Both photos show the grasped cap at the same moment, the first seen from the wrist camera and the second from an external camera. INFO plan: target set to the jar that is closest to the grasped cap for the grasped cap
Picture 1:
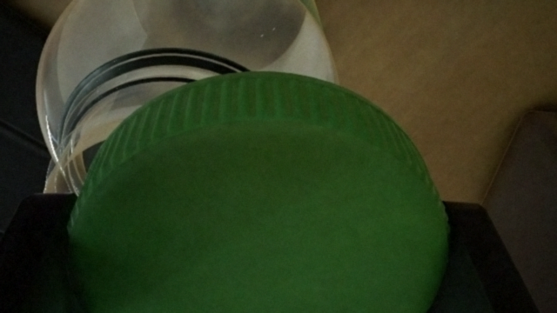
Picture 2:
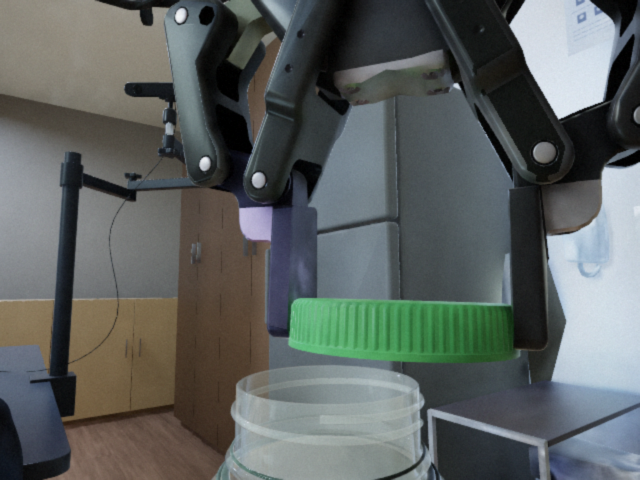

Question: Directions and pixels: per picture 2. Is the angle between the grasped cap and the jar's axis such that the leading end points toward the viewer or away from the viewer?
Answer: Toward

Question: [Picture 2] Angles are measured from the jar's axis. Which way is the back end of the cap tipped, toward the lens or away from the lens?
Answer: Away from the lens

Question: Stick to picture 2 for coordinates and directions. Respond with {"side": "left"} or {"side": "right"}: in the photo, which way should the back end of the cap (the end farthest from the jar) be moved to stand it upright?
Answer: {"side": "left"}

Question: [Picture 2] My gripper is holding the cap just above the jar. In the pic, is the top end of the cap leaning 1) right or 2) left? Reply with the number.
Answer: 1

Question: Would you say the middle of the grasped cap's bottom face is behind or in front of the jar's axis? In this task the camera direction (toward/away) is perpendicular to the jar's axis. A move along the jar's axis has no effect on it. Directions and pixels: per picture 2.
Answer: Behind

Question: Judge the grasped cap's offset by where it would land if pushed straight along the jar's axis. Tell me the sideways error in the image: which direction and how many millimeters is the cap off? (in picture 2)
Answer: Right, 19 mm
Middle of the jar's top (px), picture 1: (169, 228)
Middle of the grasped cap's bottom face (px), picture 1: (260, 231)
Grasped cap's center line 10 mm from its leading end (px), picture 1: (261, 274)
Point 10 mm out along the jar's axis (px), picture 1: (160, 268)
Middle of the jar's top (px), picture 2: (327, 380)
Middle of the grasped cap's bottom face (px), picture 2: (398, 346)
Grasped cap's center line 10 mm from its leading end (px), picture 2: (398, 309)
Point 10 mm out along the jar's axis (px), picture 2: (327, 342)
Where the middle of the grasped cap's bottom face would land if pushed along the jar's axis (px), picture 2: (399, 379)
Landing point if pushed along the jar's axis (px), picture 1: (260, 198)

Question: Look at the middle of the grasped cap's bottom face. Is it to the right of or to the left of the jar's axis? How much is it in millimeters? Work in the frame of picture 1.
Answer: Right, 17 mm

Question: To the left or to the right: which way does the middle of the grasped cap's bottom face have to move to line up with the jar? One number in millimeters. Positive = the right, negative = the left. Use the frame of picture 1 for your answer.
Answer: -17

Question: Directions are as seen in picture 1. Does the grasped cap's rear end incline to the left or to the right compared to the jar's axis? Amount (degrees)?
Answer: Right, 1 deg

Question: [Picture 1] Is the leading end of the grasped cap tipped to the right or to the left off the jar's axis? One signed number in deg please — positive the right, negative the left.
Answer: -1
